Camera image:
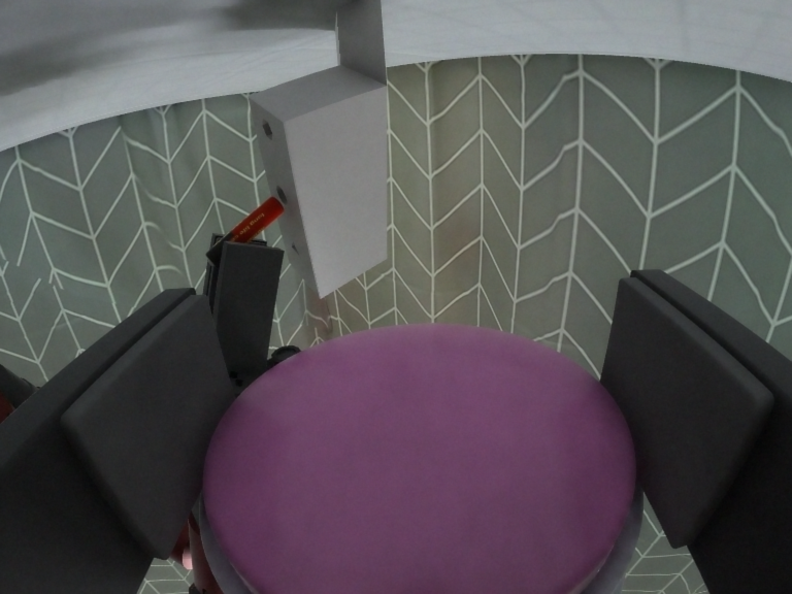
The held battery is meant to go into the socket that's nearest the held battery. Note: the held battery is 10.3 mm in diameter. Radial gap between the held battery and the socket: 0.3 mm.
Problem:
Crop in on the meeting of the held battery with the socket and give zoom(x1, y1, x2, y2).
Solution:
zoom(190, 150, 300, 260)
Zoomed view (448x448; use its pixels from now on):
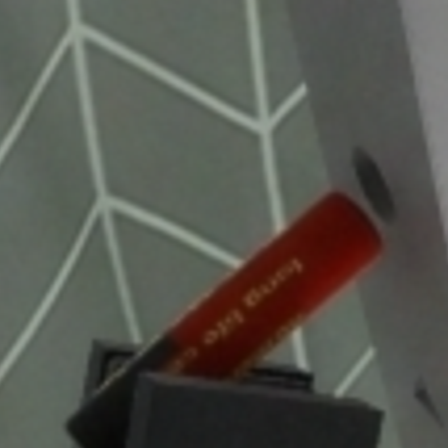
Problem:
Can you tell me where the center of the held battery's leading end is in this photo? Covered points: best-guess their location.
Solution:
(360, 218)
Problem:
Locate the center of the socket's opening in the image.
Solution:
(373, 186)
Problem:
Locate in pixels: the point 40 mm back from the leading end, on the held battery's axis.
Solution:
(109, 438)
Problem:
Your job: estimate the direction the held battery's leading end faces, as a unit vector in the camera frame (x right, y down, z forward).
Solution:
[0.66, -0.68, 0.31]
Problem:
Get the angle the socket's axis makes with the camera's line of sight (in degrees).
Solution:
75°
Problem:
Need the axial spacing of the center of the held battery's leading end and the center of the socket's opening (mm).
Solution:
2.9 mm
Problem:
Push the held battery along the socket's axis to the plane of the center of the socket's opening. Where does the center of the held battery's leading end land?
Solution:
(381, 207)
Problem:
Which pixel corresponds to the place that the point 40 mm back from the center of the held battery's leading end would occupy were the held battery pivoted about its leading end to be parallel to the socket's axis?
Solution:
(67, 375)
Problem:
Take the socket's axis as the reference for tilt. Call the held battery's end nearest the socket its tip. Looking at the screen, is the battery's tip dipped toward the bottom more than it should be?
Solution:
No
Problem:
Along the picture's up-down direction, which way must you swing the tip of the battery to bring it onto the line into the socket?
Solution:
Downward
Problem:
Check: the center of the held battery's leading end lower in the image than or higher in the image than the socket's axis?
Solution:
lower
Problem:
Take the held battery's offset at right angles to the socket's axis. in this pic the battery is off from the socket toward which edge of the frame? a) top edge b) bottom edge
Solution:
b
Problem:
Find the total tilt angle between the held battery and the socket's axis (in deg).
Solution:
13°
